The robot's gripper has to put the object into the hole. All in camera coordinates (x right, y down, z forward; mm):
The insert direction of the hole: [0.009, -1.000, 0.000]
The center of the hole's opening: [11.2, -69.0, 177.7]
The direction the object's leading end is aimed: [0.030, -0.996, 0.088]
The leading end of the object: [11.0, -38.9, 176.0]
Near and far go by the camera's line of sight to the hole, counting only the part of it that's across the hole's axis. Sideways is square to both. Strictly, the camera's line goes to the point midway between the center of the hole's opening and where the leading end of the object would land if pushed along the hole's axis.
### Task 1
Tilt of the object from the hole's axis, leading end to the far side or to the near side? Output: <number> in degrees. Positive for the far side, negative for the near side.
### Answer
+5.1
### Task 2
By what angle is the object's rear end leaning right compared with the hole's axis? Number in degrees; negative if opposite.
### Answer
-0.9
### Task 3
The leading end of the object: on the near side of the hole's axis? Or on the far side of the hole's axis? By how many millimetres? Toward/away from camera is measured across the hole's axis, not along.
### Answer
1.7 mm to the near side
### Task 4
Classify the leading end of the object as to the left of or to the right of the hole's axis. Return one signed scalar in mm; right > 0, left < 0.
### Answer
+0.2
